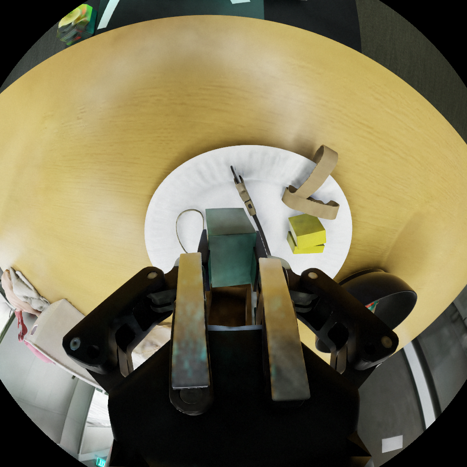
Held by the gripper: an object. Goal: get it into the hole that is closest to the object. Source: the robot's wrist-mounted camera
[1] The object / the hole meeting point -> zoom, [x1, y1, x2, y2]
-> [180, 180, 340, 340]
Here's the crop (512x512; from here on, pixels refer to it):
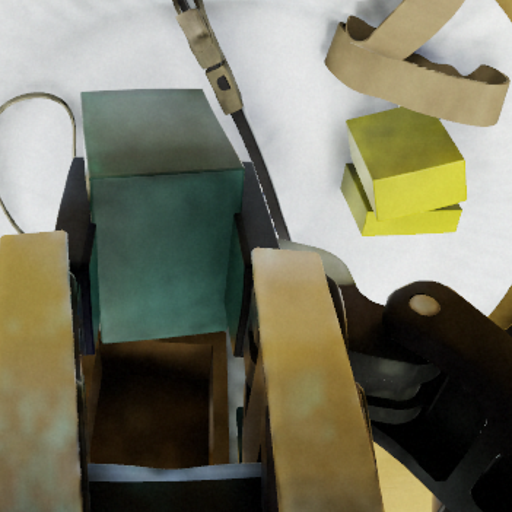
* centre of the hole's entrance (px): [150, 405]
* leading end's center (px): [152, 284]
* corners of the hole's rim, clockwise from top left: [98, 338], [213, 343], [213, 482], [75, 474]
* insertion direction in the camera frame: [-0.02, 0.83, 0.56]
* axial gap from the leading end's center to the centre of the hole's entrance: 16.5 mm
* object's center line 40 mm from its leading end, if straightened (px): [152, 132]
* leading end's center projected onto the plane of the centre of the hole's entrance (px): [152, 331]
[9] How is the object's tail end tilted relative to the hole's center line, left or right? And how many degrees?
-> 0°
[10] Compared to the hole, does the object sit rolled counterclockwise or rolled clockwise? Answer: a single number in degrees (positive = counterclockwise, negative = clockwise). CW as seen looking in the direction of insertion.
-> 12
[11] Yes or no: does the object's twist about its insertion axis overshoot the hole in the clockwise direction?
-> No
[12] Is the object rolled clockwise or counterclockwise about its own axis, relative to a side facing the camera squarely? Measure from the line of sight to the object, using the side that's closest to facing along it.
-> counterclockwise
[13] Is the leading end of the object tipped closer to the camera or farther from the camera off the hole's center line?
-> closer
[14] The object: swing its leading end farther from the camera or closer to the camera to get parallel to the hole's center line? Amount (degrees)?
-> farther, 4°
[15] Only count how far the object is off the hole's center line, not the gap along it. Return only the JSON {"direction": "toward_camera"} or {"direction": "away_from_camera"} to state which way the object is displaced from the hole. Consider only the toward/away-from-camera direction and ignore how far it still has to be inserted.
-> {"direction": "away_from_camera"}
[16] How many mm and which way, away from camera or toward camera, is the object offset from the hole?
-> 22.4 mm away from the camera.
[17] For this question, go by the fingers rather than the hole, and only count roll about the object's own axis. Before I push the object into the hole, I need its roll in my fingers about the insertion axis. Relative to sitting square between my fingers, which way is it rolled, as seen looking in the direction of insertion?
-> Counterclockwise
